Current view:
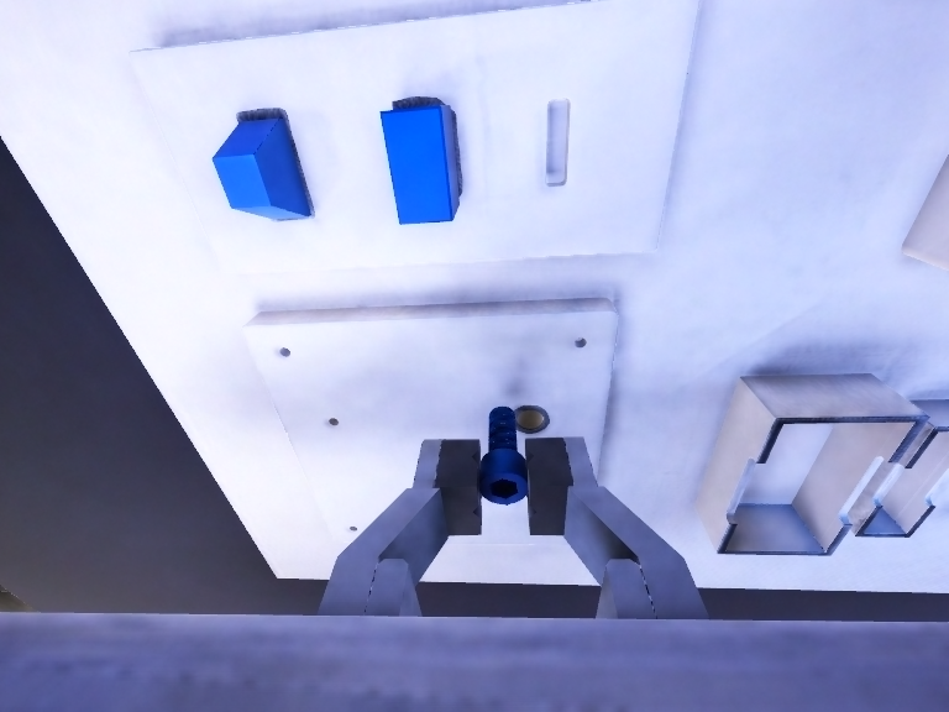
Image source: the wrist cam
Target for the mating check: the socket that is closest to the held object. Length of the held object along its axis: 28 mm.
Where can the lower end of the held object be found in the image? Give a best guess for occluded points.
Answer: (501, 415)
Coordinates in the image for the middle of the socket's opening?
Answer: (530, 420)
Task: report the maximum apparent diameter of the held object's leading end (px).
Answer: 26
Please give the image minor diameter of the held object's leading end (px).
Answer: 20
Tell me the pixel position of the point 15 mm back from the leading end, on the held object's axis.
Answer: (502, 450)
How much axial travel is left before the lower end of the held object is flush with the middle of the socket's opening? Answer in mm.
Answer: 7.1 mm
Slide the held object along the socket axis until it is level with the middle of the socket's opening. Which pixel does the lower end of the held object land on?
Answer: (501, 400)
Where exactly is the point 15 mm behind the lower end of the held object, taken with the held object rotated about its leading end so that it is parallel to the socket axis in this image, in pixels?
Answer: (501, 451)
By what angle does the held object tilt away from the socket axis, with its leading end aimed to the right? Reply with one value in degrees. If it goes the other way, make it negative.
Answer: -1.2
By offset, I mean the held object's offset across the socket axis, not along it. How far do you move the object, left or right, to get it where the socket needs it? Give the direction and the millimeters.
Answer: 8.9 mm right
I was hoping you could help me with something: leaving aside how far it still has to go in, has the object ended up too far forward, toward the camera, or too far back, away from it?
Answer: forward
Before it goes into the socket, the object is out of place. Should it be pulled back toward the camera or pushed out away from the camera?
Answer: Pushed out
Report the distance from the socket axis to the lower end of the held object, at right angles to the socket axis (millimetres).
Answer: 12.4
